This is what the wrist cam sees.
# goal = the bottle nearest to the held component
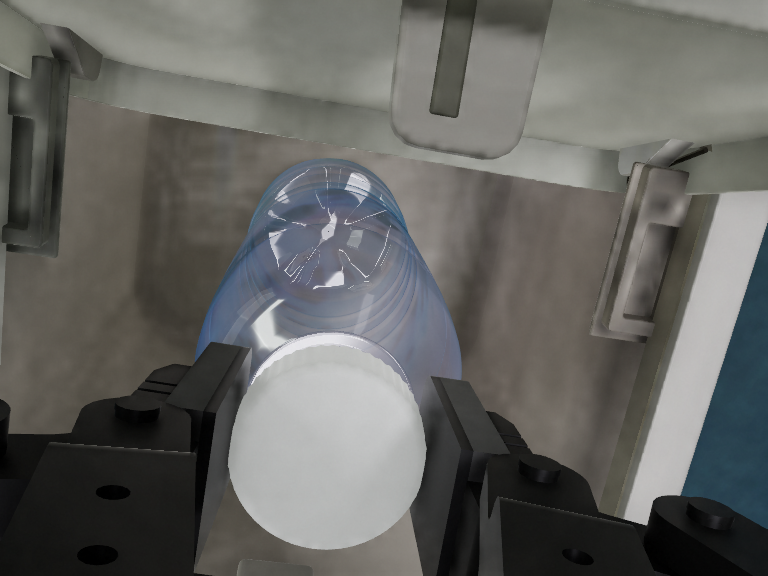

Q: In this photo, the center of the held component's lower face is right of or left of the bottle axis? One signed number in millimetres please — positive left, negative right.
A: 0

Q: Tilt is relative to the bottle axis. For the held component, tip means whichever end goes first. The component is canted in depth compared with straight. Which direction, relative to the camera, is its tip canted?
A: Away from the camera

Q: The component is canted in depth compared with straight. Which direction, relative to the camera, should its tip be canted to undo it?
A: Toward the camera

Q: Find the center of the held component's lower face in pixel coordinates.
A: (329, 435)

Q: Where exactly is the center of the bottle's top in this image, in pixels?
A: (329, 413)

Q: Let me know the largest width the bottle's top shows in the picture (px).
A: 173

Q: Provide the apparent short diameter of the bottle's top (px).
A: 156

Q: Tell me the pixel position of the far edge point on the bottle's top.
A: (330, 490)

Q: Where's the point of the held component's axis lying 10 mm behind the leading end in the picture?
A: (327, 458)

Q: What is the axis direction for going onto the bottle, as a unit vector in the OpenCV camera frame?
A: [-0.07, -0.29, 0.96]

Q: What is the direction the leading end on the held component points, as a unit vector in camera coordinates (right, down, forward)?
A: [-0.05, -0.18, 0.98]

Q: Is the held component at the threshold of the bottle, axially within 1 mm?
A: No

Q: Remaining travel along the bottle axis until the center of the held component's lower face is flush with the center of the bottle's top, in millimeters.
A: 8 mm

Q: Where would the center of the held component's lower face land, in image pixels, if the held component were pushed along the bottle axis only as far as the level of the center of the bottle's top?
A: (328, 413)
